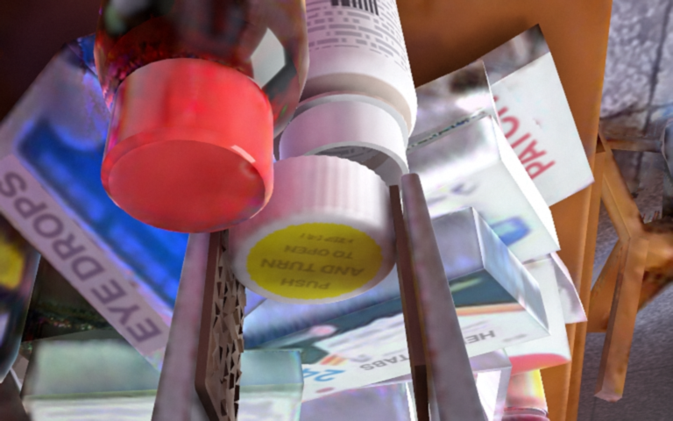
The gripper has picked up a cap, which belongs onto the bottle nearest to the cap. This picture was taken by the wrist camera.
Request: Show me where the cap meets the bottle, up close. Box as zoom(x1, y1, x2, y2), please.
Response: zoom(170, 0, 530, 360)
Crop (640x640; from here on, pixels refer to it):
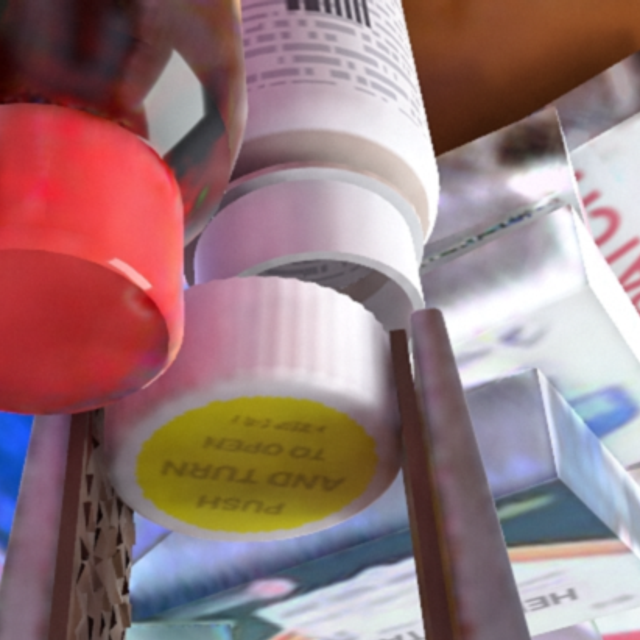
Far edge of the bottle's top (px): [316, 399]
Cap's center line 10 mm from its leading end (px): [255, 436]

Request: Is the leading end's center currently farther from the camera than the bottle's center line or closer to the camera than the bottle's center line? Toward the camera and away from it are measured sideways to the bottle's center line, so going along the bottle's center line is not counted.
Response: Closer
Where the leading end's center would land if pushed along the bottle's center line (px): [247, 326]
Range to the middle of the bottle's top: 17.3 cm
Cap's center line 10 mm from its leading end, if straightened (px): [256, 436]
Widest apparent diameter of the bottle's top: 228 px
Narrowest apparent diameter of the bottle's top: 145 px
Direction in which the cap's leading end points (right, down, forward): [-0.07, -0.79, 0.62]
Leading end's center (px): [251, 373]

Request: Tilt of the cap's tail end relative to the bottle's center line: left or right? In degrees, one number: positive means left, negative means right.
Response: +1

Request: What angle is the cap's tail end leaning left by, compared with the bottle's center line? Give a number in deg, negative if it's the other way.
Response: +1
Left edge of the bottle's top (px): [197, 341]
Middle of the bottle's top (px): [312, 330]
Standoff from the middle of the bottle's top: 7.9 mm

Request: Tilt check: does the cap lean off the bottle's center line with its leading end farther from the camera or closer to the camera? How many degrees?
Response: 0°
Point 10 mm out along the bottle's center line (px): [319, 389]
